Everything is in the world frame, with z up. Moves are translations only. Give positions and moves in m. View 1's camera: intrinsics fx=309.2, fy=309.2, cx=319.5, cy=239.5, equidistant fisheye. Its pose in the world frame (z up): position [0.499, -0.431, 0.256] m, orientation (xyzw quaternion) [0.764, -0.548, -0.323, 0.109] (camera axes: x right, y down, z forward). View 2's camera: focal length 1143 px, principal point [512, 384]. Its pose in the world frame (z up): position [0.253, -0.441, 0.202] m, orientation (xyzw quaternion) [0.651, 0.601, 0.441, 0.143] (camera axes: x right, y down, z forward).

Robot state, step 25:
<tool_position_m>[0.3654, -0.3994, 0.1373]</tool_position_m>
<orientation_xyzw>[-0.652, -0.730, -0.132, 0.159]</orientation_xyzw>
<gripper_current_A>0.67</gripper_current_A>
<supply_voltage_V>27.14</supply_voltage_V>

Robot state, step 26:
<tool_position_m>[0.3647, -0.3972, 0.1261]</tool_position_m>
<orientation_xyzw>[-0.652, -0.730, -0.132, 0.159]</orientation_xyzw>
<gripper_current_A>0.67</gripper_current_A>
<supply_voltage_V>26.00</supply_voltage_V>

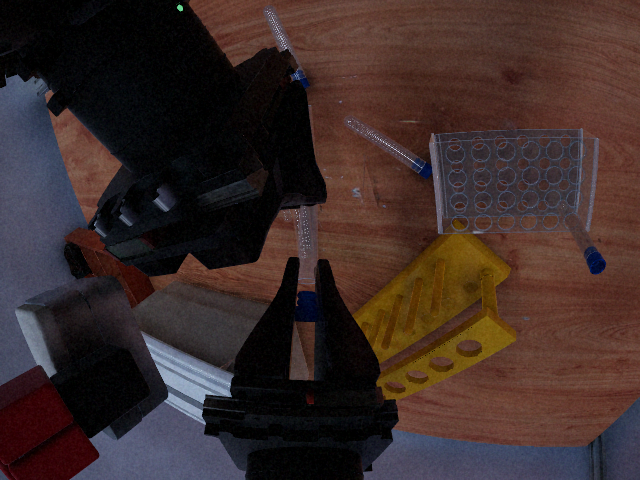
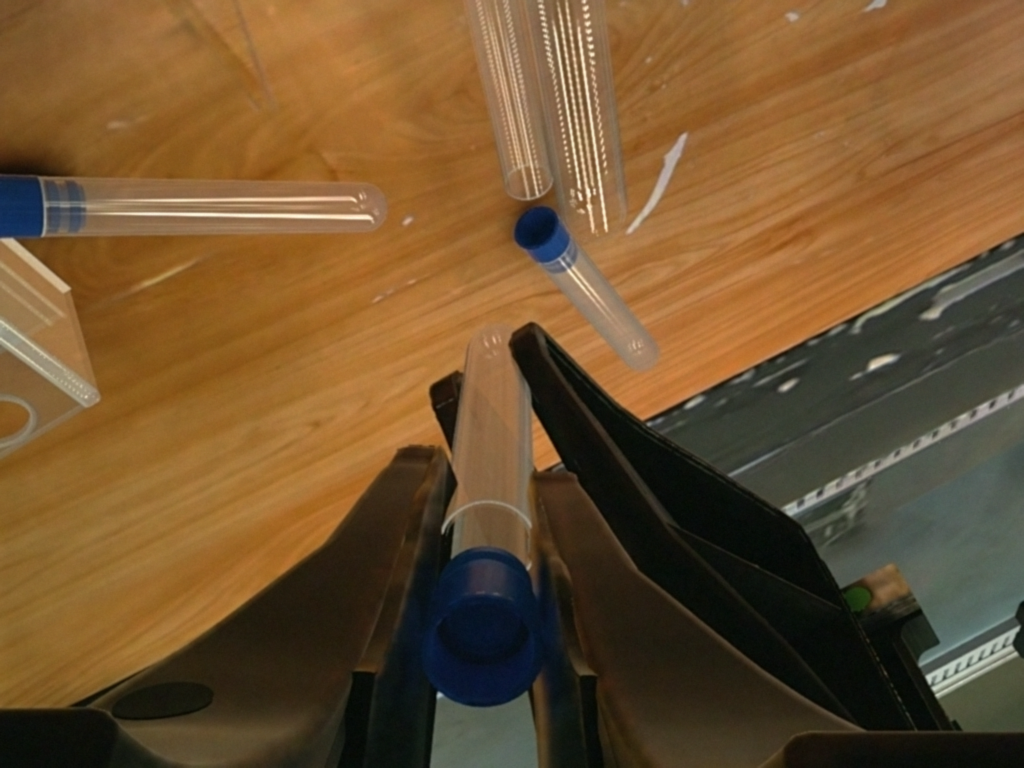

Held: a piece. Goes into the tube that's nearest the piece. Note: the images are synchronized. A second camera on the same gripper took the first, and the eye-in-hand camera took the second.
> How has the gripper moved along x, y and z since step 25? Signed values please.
[-0.0007, 0.0022, -0.0112]
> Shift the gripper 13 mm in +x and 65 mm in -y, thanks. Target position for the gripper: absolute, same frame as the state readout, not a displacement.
[0.3777, -0.4622, 0.1261]
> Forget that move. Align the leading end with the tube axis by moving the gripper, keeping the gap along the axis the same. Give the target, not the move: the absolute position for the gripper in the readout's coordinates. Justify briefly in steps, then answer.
Now at [0.3647, -0.3972, 0.1261]
Move by [-0.0014, 0.0003, -0.0007]
x: 0.3647 - 0.0014 = 0.3633
y: -0.3972 + 0.0003 = -0.3969
z: 0.1261 - 0.0007 = 0.1254
Answer: [0.3633, -0.3969, 0.1254]
